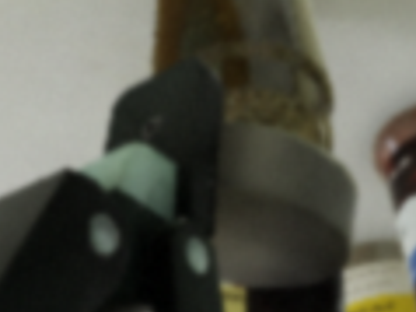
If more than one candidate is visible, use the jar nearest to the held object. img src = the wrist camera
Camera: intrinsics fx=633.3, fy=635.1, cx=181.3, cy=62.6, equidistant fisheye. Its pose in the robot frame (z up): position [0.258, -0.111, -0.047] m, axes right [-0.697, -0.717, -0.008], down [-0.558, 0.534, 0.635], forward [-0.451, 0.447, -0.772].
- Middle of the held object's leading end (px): (248, 186)
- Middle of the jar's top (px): (246, 153)
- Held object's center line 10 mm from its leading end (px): (239, 229)
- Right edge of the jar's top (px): (334, 144)
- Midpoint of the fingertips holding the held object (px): (235, 147)
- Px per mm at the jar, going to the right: 4.5
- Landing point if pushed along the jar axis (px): (245, 146)
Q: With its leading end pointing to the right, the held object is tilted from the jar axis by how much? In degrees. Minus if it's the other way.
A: 14
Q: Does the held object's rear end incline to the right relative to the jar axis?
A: No
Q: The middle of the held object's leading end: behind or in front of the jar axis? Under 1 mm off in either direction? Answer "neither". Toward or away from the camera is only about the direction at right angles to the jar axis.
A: In front
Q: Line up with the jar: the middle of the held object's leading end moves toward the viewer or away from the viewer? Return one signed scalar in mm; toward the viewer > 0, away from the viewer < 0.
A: -2.2
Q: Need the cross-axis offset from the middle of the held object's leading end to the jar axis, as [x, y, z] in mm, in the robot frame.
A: [-1.8, 1.2, 0.0]
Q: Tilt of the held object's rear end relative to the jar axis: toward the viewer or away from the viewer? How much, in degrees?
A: Away, 8°
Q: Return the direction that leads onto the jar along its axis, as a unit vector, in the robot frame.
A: [0.00, 0.00, -1.00]
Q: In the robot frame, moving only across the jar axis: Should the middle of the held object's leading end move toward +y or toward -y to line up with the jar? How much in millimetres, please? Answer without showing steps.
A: +y, 1.2 mm
